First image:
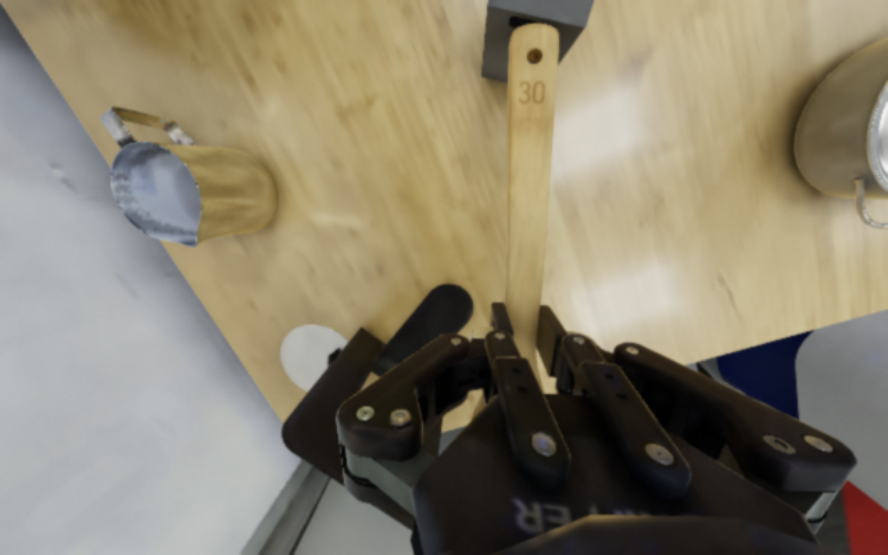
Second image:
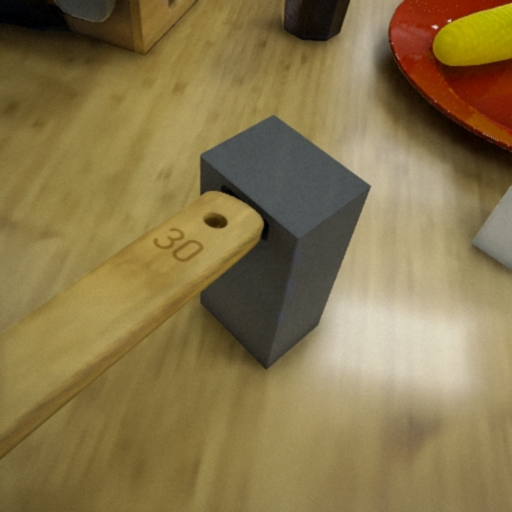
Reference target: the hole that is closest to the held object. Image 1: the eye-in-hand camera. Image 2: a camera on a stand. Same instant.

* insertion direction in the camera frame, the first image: [0.22, -0.93, -0.30]
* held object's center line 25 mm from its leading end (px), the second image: (198, 243)
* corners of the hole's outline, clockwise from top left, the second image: (221, 182), (269, 223), (266, 243), (220, 202)
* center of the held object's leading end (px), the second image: (241, 210)
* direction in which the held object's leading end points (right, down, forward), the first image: [0.03, -1.00, -0.08]
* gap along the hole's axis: 2.3 mm
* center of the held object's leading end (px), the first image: (534, 28)
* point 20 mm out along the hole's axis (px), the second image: (201, 240)
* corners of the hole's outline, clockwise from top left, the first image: (510, 15), (558, 26), (552, 36), (507, 26)
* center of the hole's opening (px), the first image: (532, 26)
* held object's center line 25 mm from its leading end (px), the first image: (531, 78)
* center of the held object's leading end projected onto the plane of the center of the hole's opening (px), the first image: (535, 22)
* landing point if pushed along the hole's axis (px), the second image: (246, 206)
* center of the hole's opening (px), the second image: (243, 212)
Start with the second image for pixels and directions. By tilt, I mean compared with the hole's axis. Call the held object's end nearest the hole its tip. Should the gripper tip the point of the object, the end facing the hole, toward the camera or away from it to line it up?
Toward the camera
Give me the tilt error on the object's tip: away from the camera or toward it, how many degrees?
Away from the camera, 17°
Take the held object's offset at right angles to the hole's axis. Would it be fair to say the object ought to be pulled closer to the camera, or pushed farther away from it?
pushed
